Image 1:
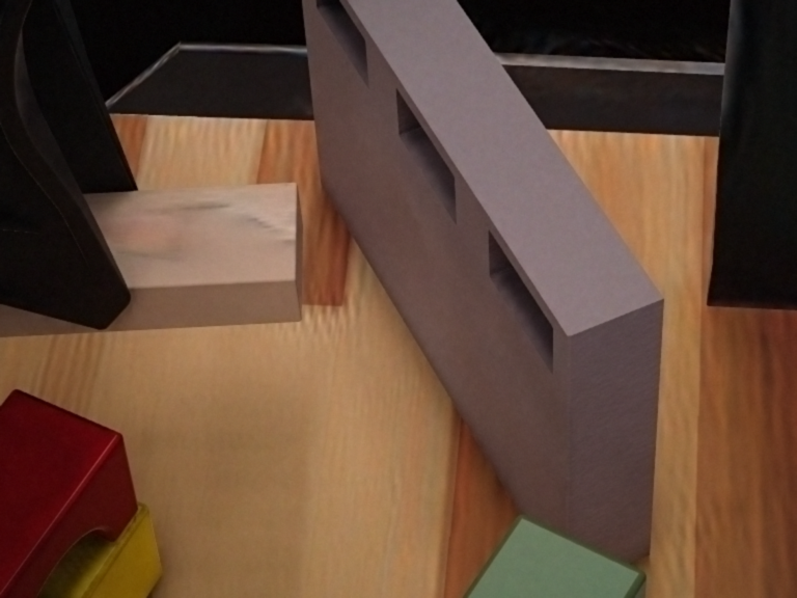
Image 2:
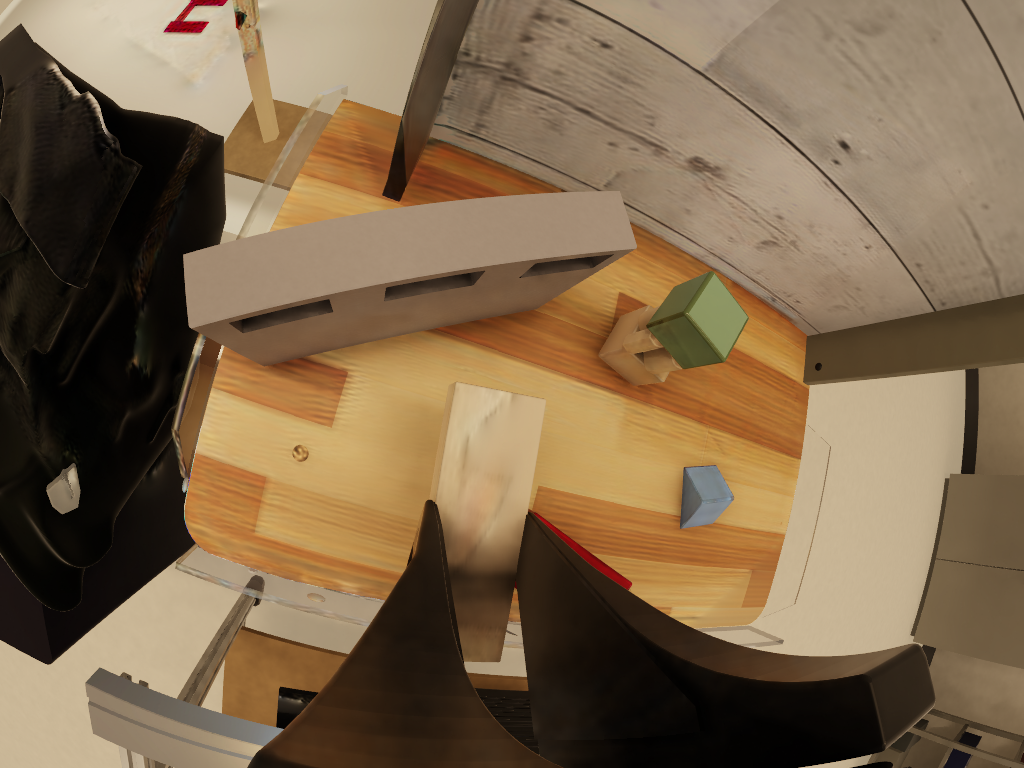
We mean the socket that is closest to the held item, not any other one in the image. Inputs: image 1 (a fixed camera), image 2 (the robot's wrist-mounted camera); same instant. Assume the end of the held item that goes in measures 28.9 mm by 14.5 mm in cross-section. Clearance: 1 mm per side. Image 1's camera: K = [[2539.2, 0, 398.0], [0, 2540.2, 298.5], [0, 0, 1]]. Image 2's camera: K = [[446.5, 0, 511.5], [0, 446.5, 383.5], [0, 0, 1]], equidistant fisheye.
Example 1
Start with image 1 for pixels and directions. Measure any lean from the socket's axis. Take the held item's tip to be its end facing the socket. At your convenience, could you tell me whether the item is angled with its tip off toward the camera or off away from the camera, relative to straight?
Toward
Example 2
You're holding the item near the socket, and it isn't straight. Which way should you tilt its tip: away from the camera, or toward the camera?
away
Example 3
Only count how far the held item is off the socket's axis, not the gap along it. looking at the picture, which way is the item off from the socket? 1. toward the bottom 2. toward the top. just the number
1
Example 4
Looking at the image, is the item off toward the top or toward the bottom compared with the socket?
It's off toward the bottom of the image.
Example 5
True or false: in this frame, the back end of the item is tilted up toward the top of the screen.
True
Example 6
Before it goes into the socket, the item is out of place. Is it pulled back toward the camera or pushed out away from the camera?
Pulled back
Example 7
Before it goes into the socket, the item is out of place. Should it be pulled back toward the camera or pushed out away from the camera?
Pushed out
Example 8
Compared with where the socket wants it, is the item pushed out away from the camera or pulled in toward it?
Pulled in
